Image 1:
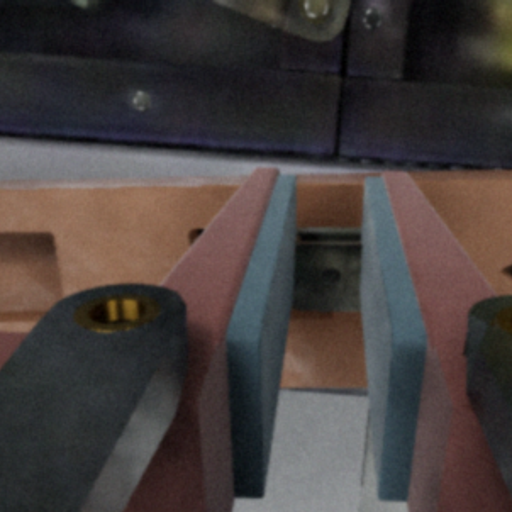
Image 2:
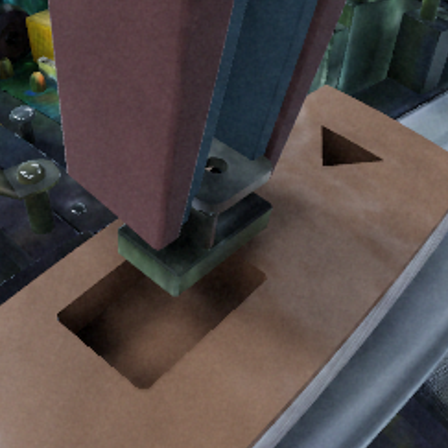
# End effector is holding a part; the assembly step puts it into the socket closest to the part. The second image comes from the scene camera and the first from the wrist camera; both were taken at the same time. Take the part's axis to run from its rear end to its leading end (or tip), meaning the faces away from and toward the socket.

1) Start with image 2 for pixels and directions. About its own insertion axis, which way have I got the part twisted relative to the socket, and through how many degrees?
Clockwise, through 2 degrees.
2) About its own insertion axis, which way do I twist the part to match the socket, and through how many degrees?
Counterclockwise, through 2 degrees.
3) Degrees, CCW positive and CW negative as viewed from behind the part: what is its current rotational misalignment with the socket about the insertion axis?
-2°
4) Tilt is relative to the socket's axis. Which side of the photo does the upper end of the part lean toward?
The right.
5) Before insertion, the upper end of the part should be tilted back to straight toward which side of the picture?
Left
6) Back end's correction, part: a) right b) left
b
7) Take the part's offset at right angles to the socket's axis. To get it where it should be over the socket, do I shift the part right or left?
left
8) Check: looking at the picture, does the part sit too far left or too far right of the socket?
Too far right
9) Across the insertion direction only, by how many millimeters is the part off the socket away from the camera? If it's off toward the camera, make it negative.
+10.6 mm
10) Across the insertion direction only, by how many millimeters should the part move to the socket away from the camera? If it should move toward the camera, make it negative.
-10.6 mm
